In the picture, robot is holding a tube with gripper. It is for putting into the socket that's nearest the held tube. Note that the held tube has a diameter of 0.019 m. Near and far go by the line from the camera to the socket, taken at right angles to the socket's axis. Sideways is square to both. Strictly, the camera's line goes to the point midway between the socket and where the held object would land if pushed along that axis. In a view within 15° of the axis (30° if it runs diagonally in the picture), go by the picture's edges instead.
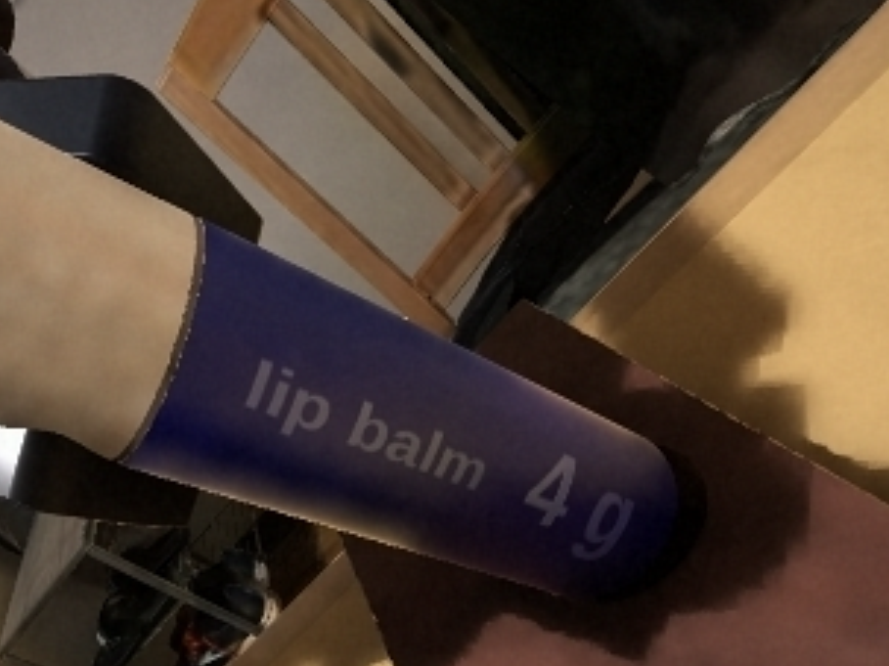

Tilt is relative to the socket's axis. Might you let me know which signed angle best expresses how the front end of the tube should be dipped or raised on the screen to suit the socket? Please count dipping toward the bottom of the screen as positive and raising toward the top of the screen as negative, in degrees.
+12°
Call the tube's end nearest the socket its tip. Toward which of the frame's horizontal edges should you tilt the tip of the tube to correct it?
Toward the bottom edge
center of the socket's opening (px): [608, 522]
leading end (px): [590, 514]
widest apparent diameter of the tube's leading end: 179 px
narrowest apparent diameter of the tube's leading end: 147 px
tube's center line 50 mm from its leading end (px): [173, 352]
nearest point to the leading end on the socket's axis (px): [593, 509]
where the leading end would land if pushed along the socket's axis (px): [605, 526]
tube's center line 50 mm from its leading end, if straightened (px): [228, 214]
